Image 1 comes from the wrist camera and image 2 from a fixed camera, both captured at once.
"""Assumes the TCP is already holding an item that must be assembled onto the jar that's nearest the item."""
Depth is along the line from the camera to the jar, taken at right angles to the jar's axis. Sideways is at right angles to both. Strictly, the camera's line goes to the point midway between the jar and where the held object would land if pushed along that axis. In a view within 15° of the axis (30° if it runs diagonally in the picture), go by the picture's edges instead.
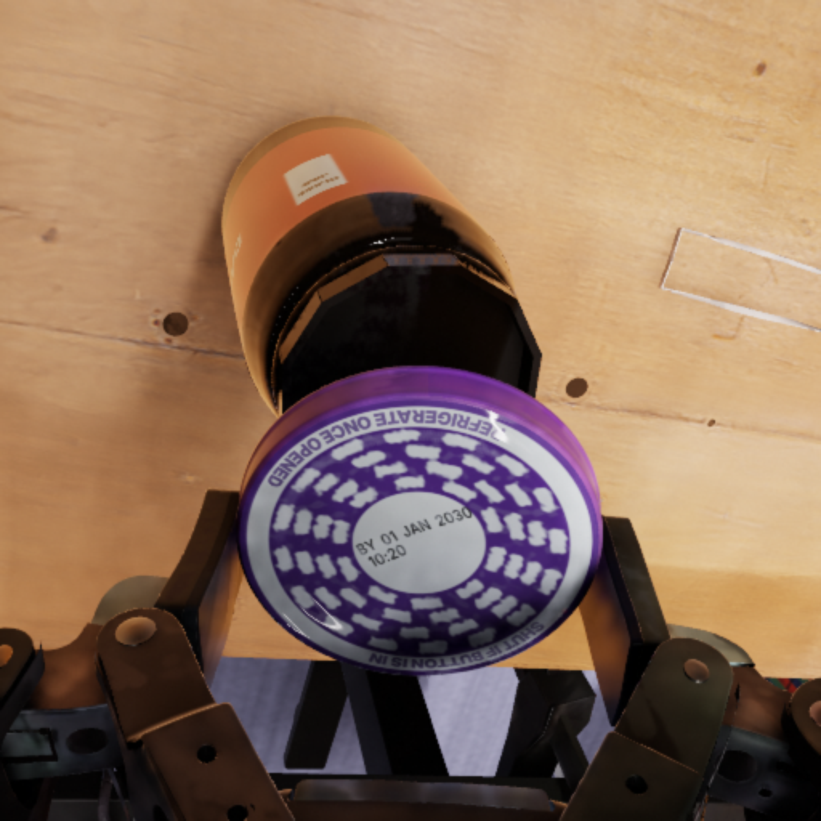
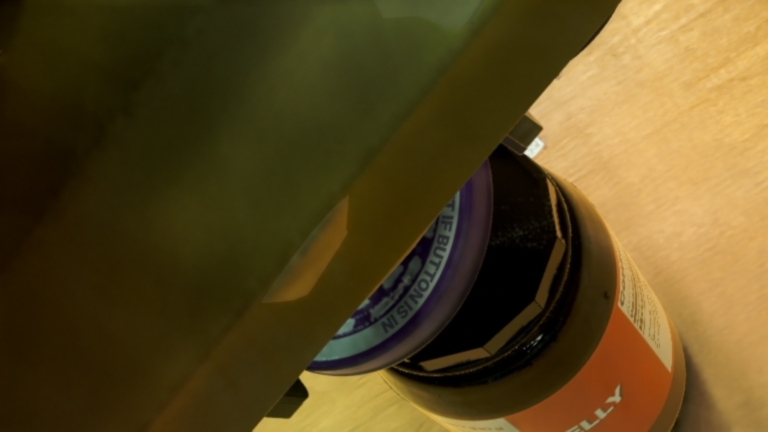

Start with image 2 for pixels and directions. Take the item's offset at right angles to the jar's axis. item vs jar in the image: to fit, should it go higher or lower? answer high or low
high
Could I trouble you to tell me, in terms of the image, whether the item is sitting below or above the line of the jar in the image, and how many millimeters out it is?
Below, 8.9 mm
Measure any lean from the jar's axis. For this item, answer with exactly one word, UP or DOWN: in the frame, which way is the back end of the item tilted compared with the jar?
DOWN
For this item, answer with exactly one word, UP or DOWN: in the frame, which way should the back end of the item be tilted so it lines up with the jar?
UP
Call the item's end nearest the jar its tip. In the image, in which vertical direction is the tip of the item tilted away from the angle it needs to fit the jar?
Up
